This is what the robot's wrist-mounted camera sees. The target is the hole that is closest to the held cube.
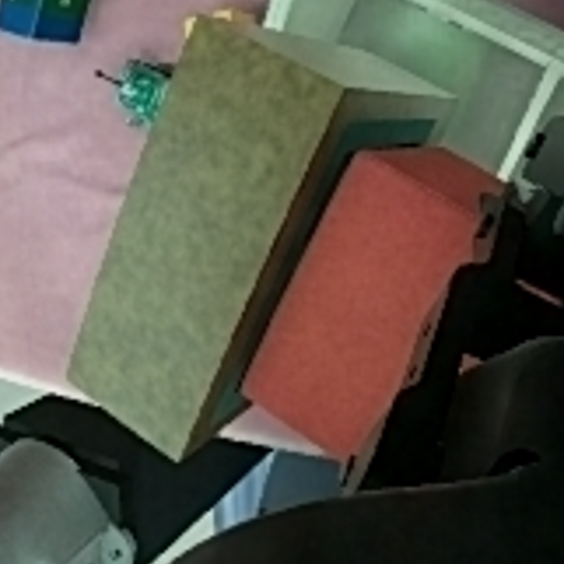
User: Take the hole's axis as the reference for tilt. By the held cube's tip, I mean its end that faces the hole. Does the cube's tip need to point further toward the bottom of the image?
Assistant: Yes
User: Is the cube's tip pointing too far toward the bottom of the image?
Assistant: No
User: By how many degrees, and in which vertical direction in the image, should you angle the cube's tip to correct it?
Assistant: 2° down
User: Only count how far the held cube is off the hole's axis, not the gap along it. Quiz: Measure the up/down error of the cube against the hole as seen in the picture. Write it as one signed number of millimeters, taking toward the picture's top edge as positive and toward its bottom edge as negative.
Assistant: +1.6 mm
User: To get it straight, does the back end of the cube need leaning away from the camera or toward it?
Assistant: Away from the camera
